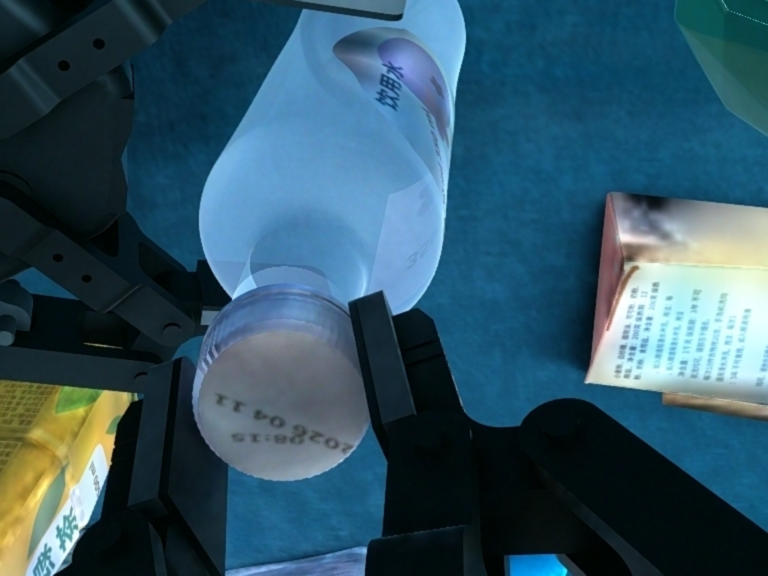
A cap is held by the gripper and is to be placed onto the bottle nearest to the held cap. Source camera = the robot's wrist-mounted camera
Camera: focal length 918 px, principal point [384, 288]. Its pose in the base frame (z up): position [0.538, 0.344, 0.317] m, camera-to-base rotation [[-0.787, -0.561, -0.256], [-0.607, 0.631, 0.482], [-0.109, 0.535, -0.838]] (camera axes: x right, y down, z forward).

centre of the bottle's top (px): [291, 320]
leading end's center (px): [286, 363]
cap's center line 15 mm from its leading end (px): [283, 398]
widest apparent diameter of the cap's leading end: 172 px
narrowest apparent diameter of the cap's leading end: 155 px
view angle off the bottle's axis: 37°
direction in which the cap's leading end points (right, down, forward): [-0.06, -0.34, 0.94]
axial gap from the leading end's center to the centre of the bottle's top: 8.7 mm
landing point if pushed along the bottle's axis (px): [295, 337]

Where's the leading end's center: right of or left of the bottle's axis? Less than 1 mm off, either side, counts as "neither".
right

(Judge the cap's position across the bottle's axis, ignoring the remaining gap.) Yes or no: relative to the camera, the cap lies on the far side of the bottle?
Yes

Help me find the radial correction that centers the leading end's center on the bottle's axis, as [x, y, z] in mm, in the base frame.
[2.8, -3.0, 0.0]

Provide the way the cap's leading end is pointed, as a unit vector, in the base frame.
[0.00, 0.27, -0.96]

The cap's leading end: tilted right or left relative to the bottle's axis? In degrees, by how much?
left, 5°

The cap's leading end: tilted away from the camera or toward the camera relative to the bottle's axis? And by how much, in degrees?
away, 15°
